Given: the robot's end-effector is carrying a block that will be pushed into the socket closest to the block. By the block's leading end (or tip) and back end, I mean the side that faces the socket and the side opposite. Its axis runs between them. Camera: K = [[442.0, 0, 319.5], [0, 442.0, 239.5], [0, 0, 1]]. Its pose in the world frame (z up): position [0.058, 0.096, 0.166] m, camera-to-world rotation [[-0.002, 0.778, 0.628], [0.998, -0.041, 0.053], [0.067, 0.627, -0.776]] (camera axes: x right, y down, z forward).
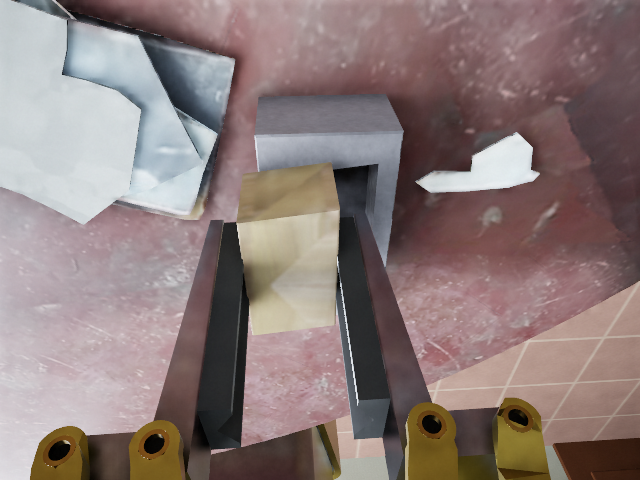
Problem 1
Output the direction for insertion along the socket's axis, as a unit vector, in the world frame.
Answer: [0.00, 0.00, -1.00]

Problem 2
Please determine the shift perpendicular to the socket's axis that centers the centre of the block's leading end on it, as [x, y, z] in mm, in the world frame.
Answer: [2.8, 15.8, 0.0]

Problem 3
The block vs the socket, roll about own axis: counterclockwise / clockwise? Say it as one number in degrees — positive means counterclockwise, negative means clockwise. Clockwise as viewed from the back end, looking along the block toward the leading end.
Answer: -0.1

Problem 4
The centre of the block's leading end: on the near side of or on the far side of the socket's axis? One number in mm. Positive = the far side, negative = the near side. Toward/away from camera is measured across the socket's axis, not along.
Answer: -3.6

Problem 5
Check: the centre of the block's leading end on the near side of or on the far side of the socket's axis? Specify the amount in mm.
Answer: 3.6 mm to the near side

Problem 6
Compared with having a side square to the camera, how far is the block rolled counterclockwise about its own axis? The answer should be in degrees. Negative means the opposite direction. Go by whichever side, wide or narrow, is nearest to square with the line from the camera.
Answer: +1.0

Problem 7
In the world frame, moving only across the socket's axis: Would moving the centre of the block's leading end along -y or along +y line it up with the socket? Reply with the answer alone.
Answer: +y

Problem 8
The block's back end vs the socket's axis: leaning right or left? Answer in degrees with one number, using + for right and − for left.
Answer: +0.1

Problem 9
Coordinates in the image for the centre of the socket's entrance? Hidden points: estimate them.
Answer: [331, 228]

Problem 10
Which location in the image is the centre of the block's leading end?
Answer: [289, 226]

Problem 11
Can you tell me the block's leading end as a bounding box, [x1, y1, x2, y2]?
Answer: [243, 161, 331, 280]

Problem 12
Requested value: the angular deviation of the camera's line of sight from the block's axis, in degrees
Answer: 37.1

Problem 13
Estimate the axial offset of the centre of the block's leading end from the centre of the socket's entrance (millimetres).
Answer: 1.4

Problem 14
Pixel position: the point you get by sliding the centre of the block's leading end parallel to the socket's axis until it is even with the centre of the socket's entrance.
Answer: [289, 224]
